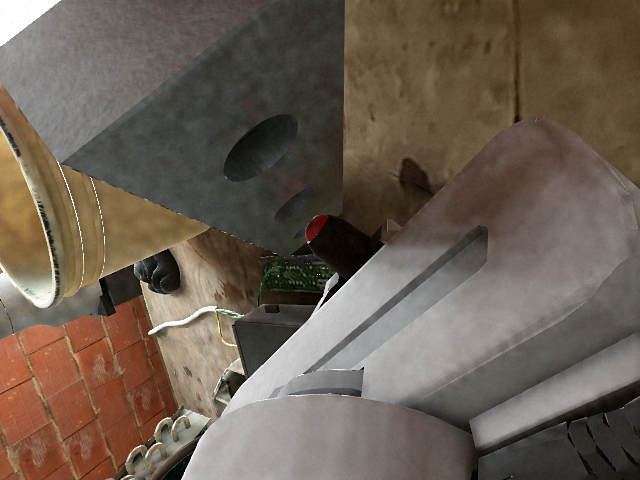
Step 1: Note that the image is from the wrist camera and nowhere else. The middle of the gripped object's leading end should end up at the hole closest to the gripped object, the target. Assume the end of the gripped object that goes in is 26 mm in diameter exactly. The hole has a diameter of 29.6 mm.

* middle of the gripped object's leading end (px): (309, 222)
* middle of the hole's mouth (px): (295, 204)
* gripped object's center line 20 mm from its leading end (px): (338, 243)
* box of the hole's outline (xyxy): [273, 186, 315, 221]
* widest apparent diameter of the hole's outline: 53 px
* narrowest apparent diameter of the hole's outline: 14 px
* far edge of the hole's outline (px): (299, 209)
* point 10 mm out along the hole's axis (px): (306, 218)
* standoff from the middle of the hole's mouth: 13.1 mm
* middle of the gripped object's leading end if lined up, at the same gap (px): (310, 222)
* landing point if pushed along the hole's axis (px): (294, 204)
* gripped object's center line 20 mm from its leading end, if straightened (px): (332, 250)
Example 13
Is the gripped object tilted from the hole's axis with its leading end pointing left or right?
left
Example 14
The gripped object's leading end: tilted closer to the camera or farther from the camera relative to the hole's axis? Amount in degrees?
18 degrees closer
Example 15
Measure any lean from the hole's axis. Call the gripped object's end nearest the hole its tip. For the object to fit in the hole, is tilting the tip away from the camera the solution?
Yes
